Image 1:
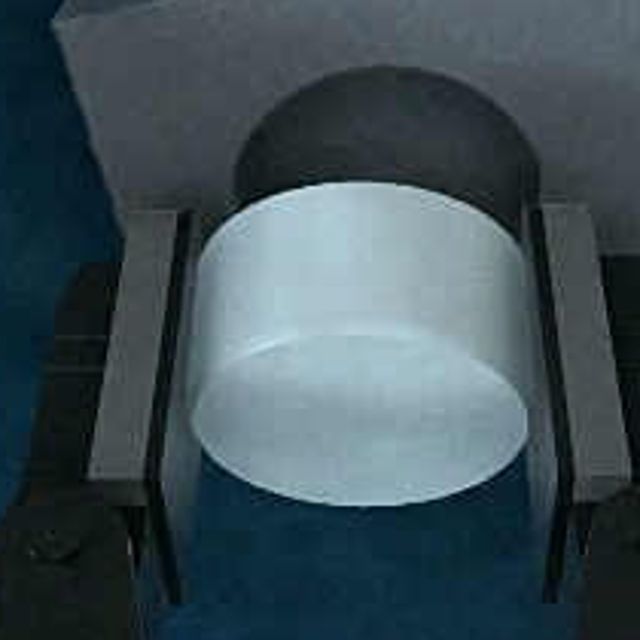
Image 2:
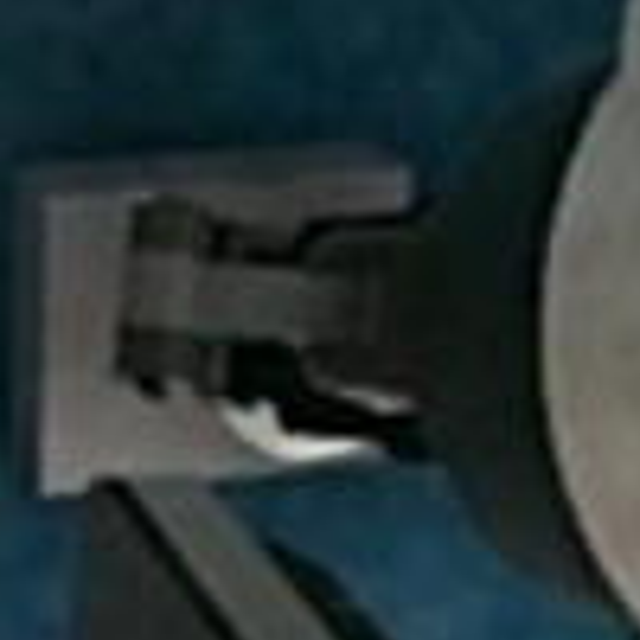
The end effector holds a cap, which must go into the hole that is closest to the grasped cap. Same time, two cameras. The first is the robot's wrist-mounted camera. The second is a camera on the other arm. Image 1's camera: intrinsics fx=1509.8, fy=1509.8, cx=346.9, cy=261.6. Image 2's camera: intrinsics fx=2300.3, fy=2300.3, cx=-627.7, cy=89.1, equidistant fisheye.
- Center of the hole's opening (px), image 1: [386, 217]
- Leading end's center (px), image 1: [362, 287]
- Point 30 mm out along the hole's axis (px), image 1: [383, 344]
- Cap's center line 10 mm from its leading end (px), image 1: [361, 365]
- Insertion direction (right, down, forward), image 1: [0.03, -0.46, 0.89]
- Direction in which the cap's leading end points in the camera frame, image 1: [0.02, -0.80, 0.60]
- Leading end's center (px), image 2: [297, 359]
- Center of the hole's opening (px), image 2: [252, 321]
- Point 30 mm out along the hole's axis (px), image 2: [307, 373]
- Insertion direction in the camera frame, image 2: [0.02, -0.21, 0.98]
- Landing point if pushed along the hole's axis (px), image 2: [262, 326]
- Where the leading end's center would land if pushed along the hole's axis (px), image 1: [366, 212]

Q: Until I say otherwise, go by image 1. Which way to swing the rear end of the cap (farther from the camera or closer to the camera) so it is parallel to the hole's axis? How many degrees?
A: 26 degrees closer

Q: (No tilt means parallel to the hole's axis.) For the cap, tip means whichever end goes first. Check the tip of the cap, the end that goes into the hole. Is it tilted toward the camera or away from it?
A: Toward the camera

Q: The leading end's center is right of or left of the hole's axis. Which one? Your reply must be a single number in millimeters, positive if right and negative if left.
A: -2

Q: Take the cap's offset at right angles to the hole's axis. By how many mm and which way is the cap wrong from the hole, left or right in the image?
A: 2 mm left

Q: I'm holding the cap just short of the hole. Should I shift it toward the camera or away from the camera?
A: I should shift it away from the camera.

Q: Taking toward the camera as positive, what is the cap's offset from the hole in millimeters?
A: 1 mm
